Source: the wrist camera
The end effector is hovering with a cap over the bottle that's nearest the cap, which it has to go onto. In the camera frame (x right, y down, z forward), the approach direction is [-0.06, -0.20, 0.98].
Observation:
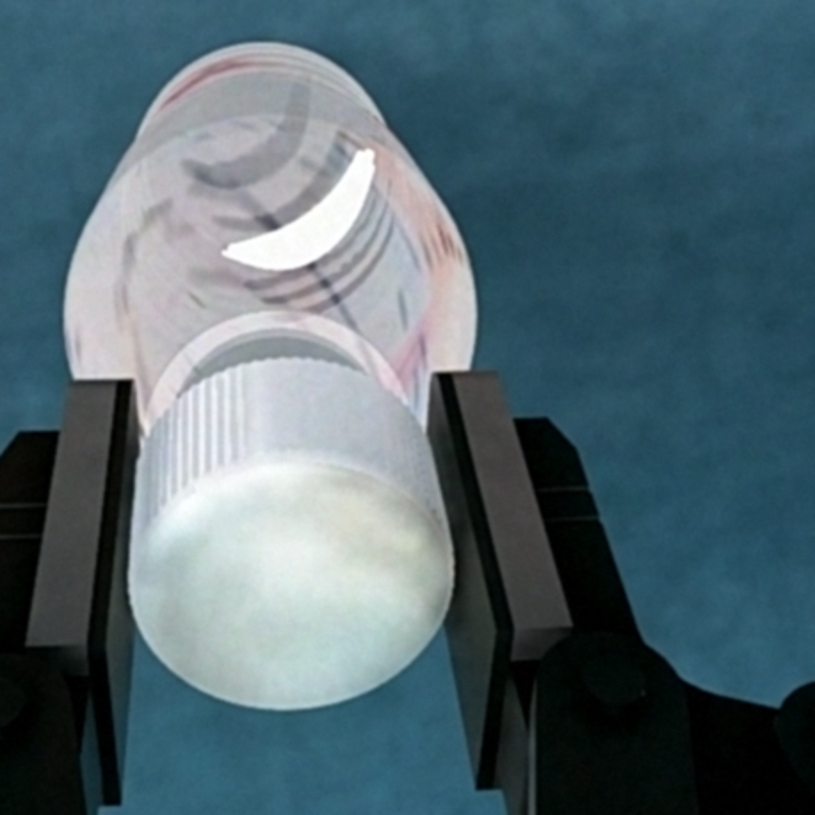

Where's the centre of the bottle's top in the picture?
(278, 442)

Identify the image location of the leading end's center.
(285, 483)

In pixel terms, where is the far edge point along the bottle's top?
(286, 567)

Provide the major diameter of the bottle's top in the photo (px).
272 px

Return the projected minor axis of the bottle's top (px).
254 px

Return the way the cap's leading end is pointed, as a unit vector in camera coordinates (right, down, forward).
[-0.07, -0.43, 0.90]

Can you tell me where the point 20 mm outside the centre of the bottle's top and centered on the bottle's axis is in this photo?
(282, 512)

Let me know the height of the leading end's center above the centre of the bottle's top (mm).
12.6 mm

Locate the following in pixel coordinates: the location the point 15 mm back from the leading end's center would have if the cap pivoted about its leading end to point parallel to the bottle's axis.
(289, 543)

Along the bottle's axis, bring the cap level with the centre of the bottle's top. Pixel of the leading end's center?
(282, 440)

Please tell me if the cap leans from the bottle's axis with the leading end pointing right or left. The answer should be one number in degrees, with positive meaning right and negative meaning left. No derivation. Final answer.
0

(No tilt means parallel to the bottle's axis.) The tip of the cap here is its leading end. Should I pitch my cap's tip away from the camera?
Yes.

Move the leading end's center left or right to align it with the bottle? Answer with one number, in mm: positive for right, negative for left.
-0.5

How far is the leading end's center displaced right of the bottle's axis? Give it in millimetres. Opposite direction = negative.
+0.5
